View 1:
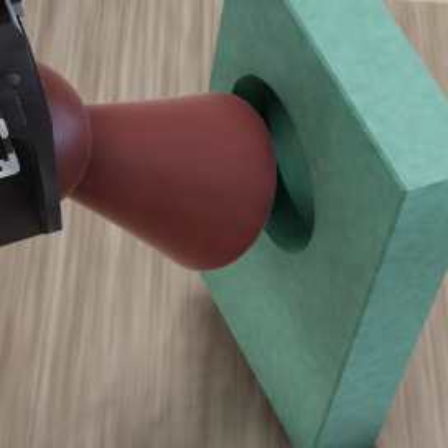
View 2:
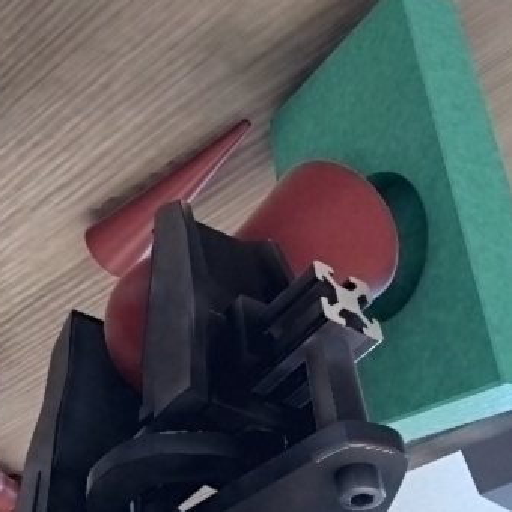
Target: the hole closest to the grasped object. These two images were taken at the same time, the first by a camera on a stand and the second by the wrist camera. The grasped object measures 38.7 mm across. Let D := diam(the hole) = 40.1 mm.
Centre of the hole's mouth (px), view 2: x=374, y=246
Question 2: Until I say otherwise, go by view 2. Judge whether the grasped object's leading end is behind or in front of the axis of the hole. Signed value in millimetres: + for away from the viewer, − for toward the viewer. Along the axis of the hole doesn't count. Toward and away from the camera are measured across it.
0.5
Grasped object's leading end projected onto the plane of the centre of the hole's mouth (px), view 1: x=267, y=169
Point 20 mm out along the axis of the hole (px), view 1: x=185, y=188
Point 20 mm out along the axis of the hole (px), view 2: x=309, y=234
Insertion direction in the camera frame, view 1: [0.82, -0.30, 0.49]
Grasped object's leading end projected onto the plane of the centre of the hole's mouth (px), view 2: x=374, y=237
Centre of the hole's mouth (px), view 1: x=270, y=165
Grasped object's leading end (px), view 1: x=215, y=183
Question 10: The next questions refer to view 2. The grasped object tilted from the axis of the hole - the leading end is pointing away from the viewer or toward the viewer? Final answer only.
Away
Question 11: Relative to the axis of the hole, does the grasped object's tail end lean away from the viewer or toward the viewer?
Toward
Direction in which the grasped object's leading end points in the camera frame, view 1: [0.57, 0.06, 0.82]
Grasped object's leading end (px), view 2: x=335, y=229
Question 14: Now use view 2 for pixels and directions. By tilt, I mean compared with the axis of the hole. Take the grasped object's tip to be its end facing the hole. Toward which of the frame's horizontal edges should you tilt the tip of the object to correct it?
Toward the bottom edge
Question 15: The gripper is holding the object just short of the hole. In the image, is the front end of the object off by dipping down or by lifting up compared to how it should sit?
up
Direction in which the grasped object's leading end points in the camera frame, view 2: [0.75, -0.28, 0.60]
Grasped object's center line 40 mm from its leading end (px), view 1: x=65, y=155
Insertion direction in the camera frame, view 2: [0.92, 0.18, 0.36]
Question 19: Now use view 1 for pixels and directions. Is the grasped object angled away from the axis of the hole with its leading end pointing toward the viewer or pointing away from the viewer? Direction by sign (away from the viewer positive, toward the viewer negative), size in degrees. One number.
26
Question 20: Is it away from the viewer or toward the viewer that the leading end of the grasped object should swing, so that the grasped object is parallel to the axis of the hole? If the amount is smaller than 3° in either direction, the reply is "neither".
Toward
